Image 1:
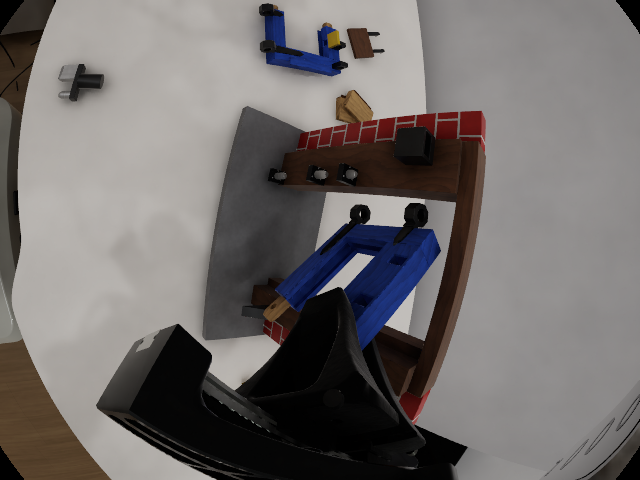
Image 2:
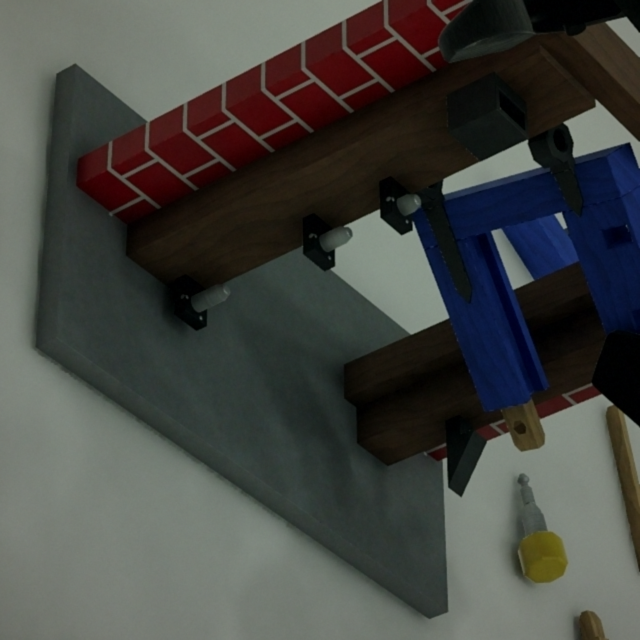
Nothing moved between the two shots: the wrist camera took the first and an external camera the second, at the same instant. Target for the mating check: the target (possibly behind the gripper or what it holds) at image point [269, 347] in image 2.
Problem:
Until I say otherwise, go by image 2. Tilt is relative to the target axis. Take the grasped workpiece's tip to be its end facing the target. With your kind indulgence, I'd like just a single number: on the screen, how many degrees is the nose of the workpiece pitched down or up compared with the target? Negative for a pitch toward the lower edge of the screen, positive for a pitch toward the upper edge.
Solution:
+8°

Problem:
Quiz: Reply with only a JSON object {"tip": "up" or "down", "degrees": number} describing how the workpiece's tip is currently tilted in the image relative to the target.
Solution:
{"tip": "up", "degrees": 8}

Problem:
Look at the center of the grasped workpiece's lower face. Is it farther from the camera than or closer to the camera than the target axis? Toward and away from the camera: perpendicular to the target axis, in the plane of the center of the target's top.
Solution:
farther

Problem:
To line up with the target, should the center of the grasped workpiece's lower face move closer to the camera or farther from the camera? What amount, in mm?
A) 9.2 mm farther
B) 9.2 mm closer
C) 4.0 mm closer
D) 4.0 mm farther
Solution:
C

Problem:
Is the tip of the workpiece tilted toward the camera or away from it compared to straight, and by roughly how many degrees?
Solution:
Away from the camera, 11°

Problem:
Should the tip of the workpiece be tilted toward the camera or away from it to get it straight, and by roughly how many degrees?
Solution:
Toward the camera, 11°
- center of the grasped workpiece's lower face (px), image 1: [317, 262]
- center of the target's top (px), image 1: [274, 233]
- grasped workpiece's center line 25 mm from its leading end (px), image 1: [336, 268]
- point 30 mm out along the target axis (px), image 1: [292, 238]
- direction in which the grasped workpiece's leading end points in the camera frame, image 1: [-0.50, -0.09, 0.86]
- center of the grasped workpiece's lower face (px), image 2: [458, 304]
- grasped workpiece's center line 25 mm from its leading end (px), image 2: [516, 290]
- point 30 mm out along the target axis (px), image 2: [337, 317]
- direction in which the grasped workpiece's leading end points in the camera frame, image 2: [-0.74, 0.19, 0.64]
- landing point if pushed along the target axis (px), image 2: [289, 379]
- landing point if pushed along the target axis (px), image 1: [265, 244]
